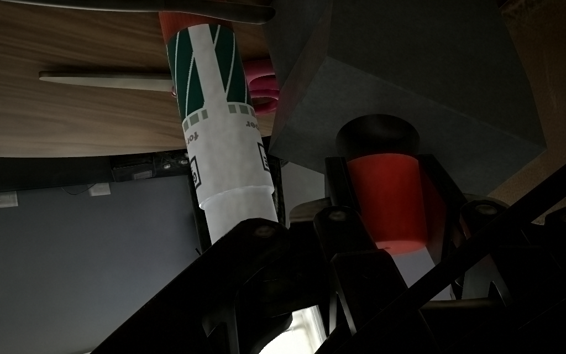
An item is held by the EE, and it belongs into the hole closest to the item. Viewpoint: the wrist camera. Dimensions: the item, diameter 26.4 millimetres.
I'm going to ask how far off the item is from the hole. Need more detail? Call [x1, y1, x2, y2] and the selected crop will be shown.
[270, 50, 490, 270]
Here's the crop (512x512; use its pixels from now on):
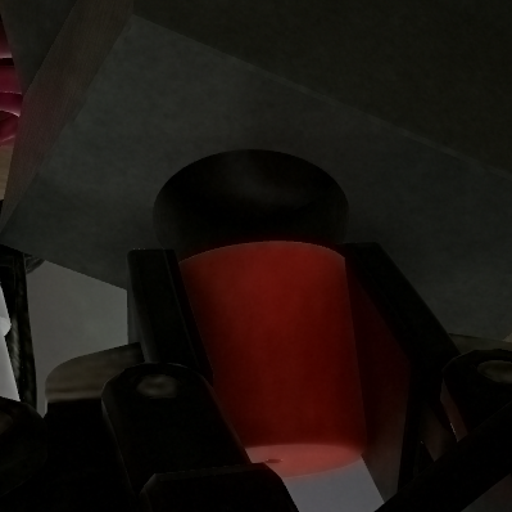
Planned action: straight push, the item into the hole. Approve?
No. Tilt the item's back end 6° left and 20° closer to the camera, pivoting on its leading end. Then slide it straight in.
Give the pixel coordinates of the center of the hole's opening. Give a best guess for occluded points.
(249, 220)
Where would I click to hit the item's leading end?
(252, 277)
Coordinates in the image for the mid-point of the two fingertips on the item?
(249, 310)
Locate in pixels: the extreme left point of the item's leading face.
(159, 286)
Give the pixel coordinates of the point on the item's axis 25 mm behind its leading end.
(271, 451)
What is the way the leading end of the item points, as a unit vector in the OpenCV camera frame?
[-0.04, -0.94, 0.35]
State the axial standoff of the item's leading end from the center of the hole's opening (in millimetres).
11 mm
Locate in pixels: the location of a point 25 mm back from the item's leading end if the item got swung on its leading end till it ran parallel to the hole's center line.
(251, 425)
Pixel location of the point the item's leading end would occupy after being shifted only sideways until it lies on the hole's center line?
(248, 277)
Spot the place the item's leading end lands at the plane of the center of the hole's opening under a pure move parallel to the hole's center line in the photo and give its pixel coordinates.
(253, 220)
